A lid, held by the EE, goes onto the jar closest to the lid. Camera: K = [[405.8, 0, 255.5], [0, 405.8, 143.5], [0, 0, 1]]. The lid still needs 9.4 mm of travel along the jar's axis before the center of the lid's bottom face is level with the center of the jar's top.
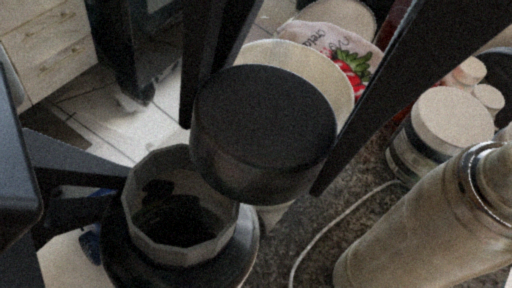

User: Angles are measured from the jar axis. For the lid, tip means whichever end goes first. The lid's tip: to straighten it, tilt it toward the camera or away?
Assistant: Away, by 7°.
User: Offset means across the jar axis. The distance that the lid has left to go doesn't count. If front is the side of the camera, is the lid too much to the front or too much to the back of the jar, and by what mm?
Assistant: Too much to the back, 16.3 mm.
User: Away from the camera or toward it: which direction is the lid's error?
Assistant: Away from the camera.
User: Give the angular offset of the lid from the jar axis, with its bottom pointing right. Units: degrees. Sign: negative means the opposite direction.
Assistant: -2
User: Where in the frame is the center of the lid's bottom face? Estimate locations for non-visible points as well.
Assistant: (255, 149)
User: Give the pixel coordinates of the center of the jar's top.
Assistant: (183, 193)
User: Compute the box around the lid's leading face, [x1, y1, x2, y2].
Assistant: [188, 102, 318, 208]
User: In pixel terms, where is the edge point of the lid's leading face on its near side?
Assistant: (250, 207)
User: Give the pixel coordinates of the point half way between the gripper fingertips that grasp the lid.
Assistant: (249, 158)
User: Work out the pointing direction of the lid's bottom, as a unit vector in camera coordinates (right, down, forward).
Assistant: [-0.19, 0.63, 0.75]
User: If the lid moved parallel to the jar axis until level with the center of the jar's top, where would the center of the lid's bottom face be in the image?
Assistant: (251, 163)
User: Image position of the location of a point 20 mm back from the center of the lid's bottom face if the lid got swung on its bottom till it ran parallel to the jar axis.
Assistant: (265, 116)
